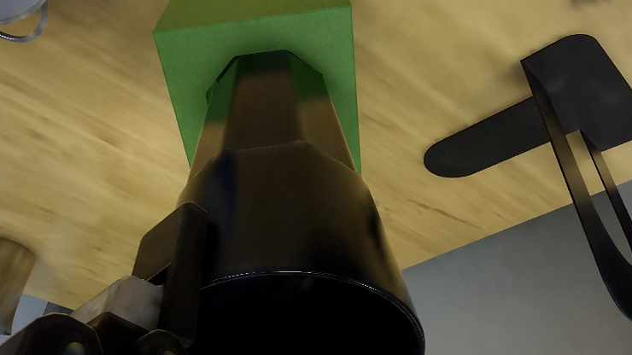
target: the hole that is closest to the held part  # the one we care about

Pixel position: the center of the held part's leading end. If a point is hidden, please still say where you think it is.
(270, 100)
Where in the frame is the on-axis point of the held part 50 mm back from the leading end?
(272, 168)
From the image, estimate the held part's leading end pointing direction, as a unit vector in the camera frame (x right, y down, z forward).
[-0.01, -0.57, 0.82]
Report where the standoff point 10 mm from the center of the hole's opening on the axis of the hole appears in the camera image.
(269, 118)
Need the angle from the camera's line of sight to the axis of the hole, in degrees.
30°
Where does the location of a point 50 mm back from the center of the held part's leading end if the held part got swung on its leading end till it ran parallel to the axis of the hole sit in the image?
(270, 161)
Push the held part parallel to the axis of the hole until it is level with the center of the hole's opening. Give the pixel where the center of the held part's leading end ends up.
(270, 96)
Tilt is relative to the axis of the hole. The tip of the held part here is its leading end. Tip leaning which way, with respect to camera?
Toward the camera.
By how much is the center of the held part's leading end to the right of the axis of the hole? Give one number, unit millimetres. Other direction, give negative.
0.5
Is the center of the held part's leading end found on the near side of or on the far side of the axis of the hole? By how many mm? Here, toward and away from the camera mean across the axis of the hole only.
near side, 6.1 mm
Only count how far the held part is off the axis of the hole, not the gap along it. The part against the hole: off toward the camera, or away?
toward the camera
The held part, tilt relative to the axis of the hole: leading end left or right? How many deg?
left, 1°
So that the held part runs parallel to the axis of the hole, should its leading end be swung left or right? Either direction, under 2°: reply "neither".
neither
